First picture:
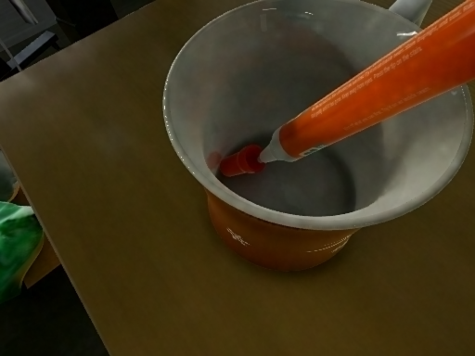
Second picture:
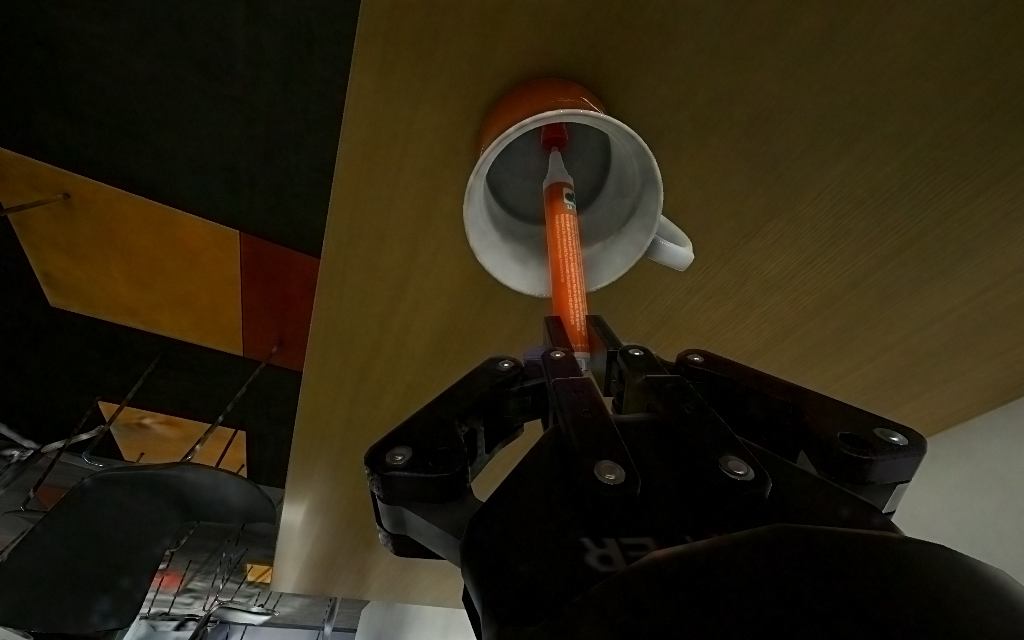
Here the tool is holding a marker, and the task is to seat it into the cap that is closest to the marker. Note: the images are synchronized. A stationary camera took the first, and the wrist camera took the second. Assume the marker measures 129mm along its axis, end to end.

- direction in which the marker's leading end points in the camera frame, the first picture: [-0.43, 0.23, 0.87]
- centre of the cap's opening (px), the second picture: (554, 143)
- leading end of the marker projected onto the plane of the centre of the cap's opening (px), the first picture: (258, 160)
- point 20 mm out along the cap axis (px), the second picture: (556, 176)
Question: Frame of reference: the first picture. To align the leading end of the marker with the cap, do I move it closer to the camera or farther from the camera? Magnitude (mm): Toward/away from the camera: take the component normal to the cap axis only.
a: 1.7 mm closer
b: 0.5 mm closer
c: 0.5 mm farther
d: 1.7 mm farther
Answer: a
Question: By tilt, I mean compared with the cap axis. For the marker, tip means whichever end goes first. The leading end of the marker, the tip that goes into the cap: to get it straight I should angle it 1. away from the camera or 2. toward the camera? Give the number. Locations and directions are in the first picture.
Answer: 2
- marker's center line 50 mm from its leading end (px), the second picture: (561, 222)
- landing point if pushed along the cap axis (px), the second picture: (554, 146)
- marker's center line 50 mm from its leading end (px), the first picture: (327, 121)
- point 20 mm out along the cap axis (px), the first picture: (281, 149)
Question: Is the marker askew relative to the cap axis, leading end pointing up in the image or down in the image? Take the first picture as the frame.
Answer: down
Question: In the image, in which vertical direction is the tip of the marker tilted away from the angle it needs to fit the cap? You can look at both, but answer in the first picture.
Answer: Down
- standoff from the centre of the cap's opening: 1.0 mm
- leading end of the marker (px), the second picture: (554, 148)
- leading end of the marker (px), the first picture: (259, 160)
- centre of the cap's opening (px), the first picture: (255, 158)
